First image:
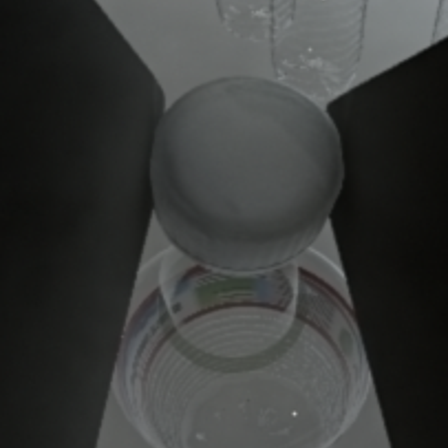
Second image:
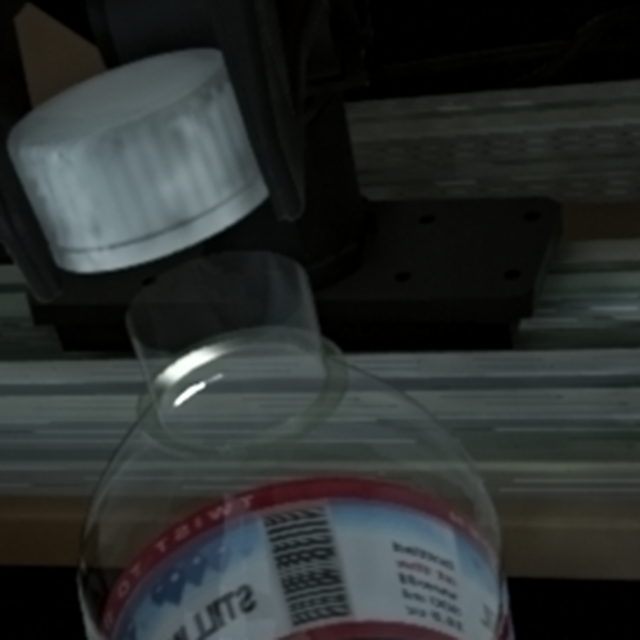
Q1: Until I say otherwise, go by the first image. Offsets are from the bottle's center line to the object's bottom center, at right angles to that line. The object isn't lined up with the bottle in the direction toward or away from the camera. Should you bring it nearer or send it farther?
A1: Nearer

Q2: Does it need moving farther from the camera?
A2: No.

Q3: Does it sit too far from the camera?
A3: Yes.

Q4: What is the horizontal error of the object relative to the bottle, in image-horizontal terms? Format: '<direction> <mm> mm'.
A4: right 3.5 mm

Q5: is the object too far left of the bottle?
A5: no

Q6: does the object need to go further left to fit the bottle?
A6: yes

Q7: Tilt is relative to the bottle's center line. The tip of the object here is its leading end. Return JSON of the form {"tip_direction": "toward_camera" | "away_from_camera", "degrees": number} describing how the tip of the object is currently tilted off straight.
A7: {"tip_direction": "away_from_camera", "degrees": 9}

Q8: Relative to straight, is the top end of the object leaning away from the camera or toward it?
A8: It leans 9 degrees toward the camera.

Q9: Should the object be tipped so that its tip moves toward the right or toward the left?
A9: Its tip should move toward the right.

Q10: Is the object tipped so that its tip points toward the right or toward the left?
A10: Its tip points toward the left.

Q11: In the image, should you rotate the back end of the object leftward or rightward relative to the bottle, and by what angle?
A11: Leftward, 6°
